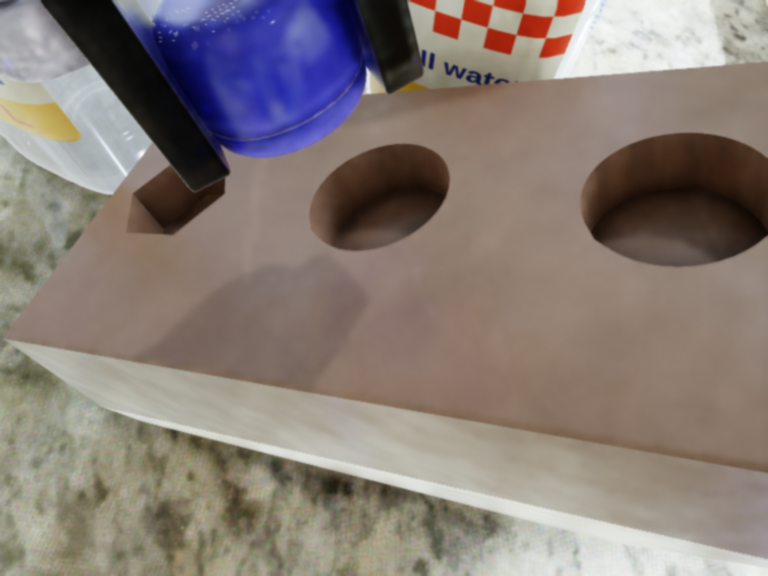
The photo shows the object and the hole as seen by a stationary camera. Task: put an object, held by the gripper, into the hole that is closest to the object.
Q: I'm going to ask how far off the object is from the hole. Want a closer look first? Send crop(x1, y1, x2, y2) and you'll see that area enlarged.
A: crop(130, 0, 600, 470)
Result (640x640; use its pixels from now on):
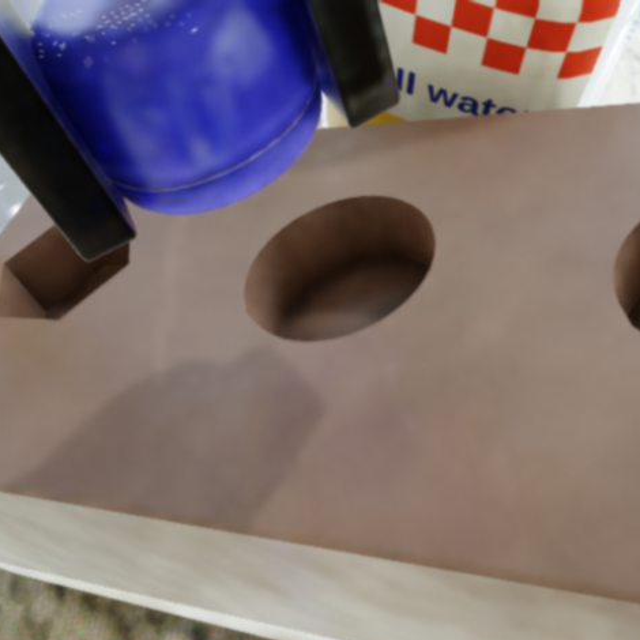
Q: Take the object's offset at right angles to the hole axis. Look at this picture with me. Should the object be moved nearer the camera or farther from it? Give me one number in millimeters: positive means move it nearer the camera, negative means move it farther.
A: -3.1 mm
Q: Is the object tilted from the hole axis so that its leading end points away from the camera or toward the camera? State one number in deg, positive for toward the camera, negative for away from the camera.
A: -2
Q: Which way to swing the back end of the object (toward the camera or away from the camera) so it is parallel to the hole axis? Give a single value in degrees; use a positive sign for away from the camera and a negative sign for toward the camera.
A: 2
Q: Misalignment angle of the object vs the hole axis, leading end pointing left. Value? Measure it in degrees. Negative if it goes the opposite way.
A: 1
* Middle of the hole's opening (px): (336, 264)
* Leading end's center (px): (220, 142)
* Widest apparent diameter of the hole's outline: 204 px
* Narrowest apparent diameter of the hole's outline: 129 px
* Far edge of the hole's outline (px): (308, 211)
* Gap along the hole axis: 29.1 mm
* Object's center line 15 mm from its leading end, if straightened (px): (166, 37)
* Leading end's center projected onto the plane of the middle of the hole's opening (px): (300, 295)
